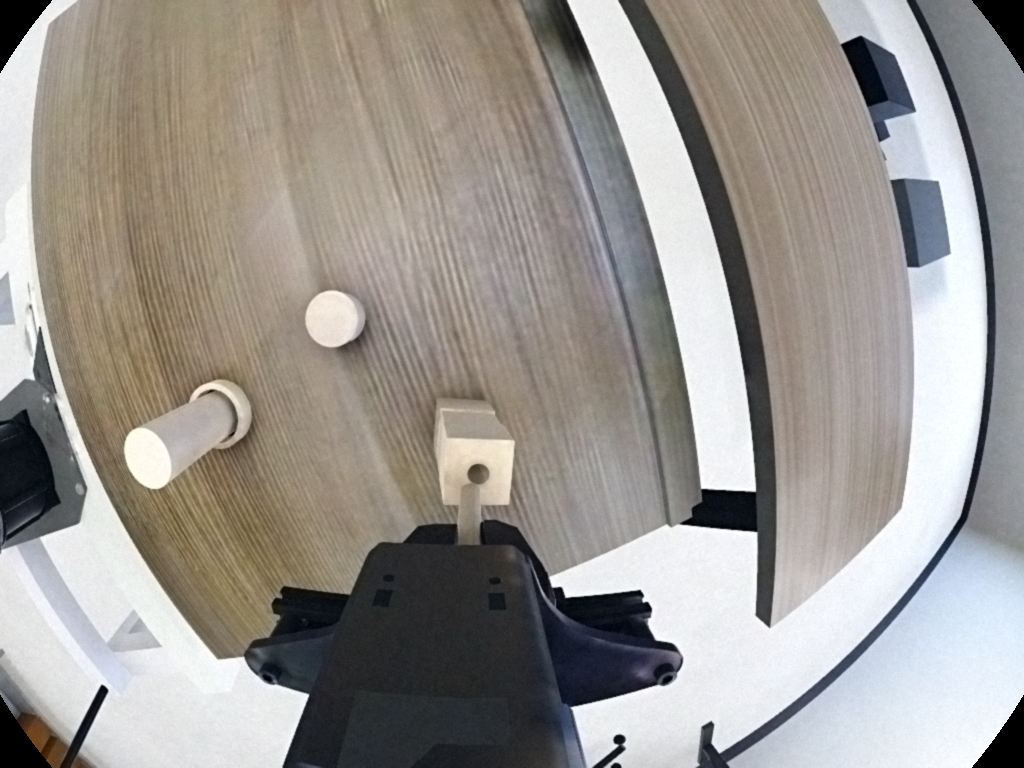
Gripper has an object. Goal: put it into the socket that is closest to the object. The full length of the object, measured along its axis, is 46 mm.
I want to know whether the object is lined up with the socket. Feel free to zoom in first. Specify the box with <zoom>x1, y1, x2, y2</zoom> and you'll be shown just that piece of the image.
<zoom>400, 450, 520, 570</zoom>
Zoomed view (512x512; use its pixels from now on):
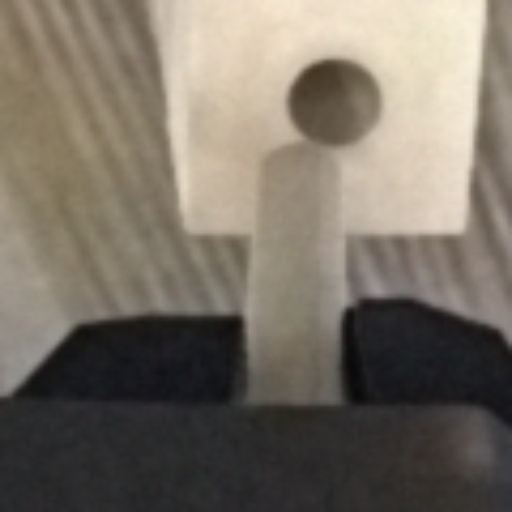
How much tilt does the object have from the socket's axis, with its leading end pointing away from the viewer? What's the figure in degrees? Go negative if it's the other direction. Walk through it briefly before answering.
Leading end at (299, 178)
30 mm back along its center line: (296, 355)
If it were straight, that would be at (347, 328)
The difference has a component of 12.0 px away from the viewer
At about 10.22 px/mm, that's 12.0 / 10.22 = 1.2 mm
Its back end leans asin(1.2 / 30) = 2° that way, so its leading end points toward the viewer
Final answer: -2
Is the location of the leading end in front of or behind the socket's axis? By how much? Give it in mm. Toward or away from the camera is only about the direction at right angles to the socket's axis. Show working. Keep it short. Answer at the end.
Leading end at (299, 178), socket at (334, 104)
Gap along the axis ≈ 2.8 mm
Pushed straight in, it lands at (295, 166)
Its miss has a component of 46.9 px away from the viewer
Scale that way ≈ 9.13 px/mm
Offset = 46.9 / 9.13 = 5.1 mm
Final answer: 5.1 mm behind
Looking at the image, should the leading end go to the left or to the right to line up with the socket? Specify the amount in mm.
5.7 mm right
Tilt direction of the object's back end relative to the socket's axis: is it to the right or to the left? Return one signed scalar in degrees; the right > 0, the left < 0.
-9
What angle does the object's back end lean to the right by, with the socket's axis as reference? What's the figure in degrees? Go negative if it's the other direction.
-9
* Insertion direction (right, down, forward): [-0.22, -0.17, 0.96]
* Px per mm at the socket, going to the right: 10.1
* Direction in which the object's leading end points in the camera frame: [-0.08, -0.26, 0.96]
